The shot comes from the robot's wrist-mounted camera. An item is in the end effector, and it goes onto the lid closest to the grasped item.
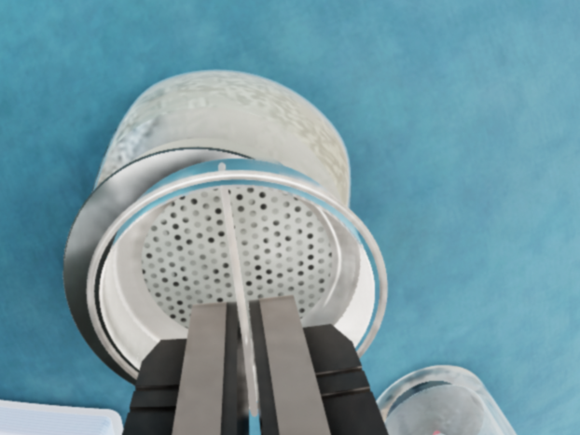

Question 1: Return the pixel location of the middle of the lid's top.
[197, 290]
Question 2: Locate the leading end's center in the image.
[236, 268]
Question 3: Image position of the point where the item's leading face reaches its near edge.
[261, 161]
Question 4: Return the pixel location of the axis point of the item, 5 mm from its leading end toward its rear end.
[236, 283]
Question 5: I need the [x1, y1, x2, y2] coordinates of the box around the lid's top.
[62, 147, 339, 404]
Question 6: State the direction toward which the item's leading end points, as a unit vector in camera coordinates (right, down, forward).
[0.05, -0.44, 0.90]
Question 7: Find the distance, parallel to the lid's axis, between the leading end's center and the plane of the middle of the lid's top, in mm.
13 mm
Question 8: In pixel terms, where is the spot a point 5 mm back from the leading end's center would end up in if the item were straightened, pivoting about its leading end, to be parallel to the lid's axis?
[235, 278]
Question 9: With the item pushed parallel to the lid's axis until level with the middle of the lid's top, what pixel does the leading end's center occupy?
[238, 246]
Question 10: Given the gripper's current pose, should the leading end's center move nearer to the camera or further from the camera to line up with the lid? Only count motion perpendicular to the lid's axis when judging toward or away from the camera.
further
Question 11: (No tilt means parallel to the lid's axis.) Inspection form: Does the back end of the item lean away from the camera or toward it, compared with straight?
The back end leans 12° away from the camera.
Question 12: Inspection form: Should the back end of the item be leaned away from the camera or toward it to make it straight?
The back end should be leaned 12° toward the camera.
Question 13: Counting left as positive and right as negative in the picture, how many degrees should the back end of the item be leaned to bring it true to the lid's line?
5°
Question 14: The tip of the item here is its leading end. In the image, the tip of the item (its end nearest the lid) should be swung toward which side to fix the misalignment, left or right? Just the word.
right
